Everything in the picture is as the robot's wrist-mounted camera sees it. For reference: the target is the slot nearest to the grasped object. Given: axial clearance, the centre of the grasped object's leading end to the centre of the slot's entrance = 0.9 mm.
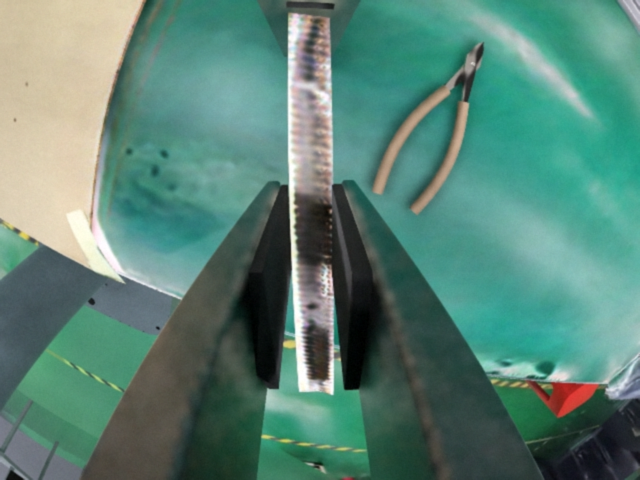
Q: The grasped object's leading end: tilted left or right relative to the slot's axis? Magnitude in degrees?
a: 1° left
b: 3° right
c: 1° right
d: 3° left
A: d

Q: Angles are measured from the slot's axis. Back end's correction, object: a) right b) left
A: b

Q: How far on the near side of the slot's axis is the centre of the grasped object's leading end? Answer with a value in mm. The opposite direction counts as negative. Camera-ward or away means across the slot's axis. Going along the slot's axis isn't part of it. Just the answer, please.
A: -7.5

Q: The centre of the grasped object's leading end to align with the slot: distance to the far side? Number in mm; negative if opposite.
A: -7.5

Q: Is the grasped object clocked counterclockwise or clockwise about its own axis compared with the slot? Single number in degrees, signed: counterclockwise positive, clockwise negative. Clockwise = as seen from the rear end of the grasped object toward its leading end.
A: -5

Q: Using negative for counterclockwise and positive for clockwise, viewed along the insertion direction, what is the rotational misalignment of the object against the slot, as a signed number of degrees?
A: +5°

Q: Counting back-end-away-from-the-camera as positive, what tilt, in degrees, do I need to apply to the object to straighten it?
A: 6 degrees

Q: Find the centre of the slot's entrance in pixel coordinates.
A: (309, 5)

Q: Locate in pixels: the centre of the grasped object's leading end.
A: (308, 15)

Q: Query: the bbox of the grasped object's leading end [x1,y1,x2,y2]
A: [288, 12, 329, 18]

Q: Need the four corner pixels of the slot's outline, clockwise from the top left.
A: (284, 1), (335, 3), (333, 9), (286, 7)

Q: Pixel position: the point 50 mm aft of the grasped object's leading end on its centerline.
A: (309, 176)

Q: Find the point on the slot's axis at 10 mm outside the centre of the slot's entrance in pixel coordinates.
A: (307, 37)

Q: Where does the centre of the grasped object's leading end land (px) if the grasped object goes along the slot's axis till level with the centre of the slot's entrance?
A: (308, 12)
